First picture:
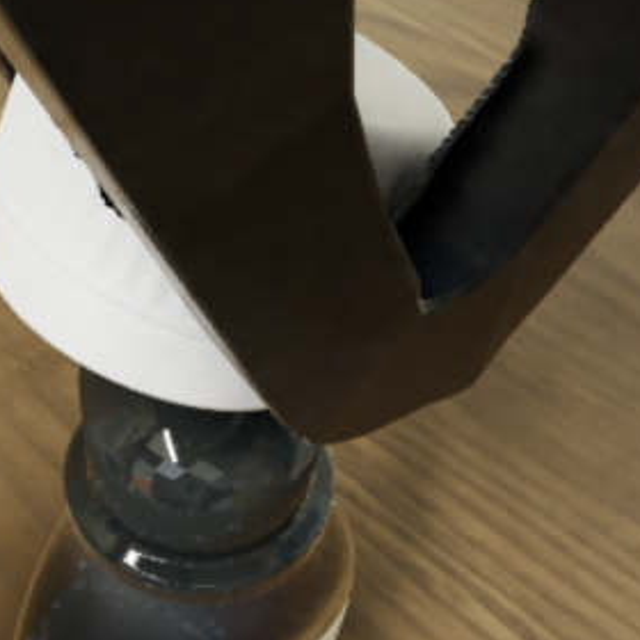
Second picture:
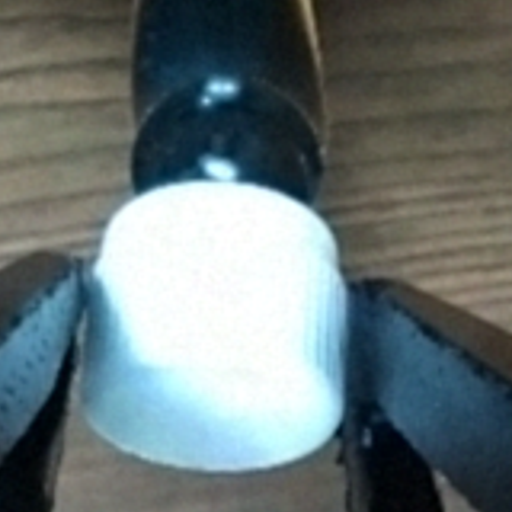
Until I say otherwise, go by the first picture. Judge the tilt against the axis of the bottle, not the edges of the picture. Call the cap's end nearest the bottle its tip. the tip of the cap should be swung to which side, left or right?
right
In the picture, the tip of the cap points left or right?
left
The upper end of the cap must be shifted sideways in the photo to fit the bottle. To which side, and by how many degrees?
Left, 19°
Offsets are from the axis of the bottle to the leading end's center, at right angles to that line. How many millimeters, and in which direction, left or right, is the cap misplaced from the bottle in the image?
4.0 mm, left
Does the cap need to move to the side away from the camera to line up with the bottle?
Yes
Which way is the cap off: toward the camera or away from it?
Toward the camera, 2.9 mm.
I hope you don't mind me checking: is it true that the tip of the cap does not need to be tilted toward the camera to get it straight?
Yes
